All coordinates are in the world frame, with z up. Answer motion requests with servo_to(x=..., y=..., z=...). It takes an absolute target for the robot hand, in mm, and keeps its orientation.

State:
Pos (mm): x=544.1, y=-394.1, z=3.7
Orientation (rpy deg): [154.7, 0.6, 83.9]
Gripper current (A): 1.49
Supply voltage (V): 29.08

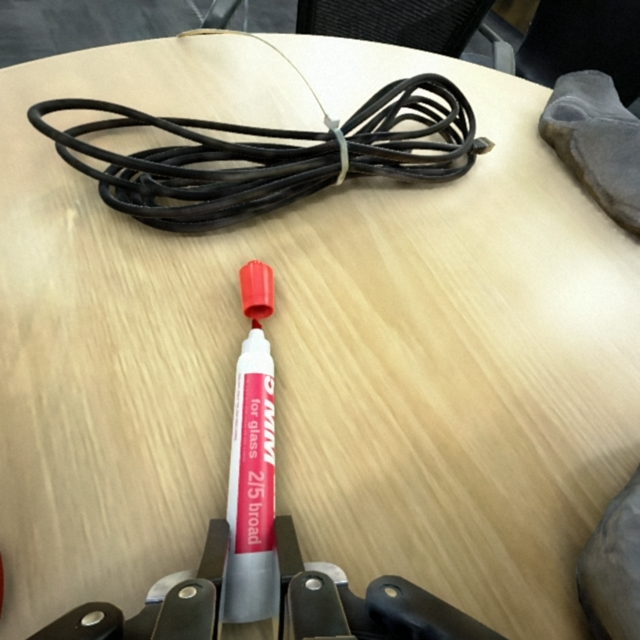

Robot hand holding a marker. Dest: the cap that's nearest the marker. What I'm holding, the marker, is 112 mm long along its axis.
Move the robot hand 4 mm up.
servo_to(x=544.1, y=-394.1, z=7.7)

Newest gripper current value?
1.49 A
